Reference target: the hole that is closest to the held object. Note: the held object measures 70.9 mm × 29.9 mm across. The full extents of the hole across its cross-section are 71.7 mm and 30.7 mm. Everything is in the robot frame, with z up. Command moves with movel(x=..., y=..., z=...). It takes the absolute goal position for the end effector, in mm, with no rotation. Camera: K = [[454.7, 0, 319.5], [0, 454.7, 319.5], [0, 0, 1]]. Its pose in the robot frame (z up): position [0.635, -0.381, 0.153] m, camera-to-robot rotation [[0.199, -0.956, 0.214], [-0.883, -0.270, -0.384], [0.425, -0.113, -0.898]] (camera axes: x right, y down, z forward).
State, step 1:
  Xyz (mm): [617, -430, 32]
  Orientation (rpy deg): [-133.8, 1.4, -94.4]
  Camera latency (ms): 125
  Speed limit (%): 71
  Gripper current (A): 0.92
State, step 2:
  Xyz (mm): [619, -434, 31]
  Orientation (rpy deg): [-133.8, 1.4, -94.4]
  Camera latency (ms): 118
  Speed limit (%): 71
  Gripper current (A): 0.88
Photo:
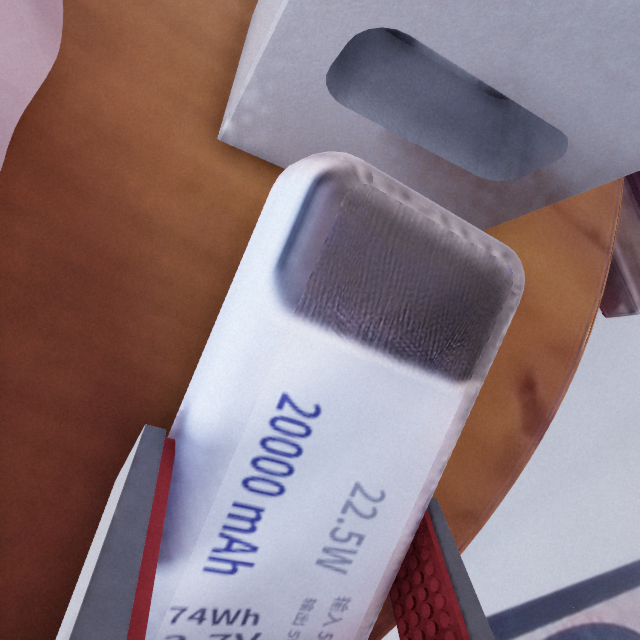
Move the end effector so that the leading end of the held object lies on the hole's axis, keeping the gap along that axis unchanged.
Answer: movel(x=619, y=-440, z=29)
